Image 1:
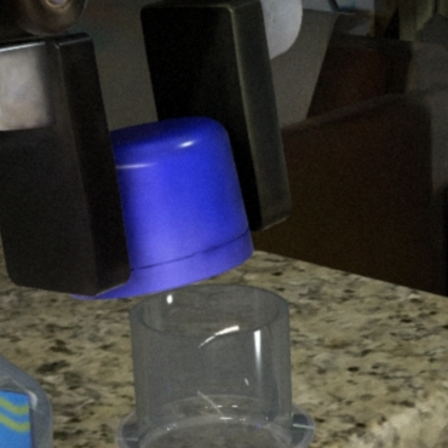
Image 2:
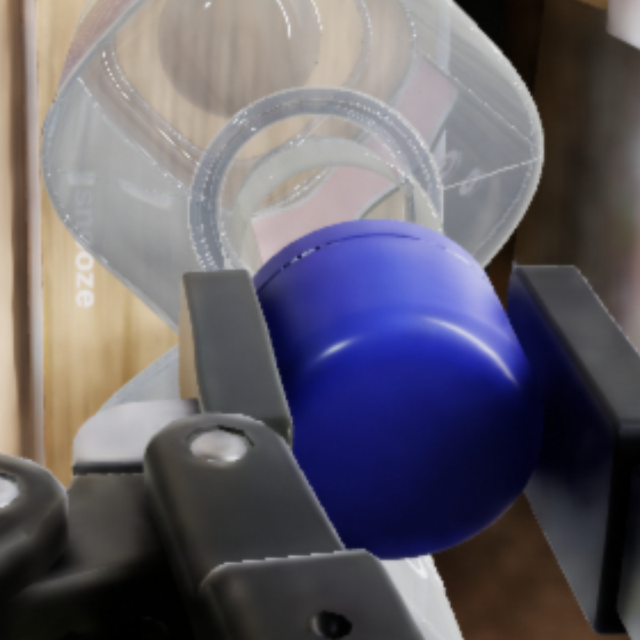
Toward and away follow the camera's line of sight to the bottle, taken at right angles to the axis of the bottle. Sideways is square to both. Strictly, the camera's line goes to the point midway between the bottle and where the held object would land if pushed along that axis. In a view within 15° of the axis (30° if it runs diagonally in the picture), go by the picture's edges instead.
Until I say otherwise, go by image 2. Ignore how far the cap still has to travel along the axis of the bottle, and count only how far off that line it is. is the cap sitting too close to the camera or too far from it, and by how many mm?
too far from the camera, 8.4 mm
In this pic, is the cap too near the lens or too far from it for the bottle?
Too far
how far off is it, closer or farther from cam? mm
farther, 8.4 mm
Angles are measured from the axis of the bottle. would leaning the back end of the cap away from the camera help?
no
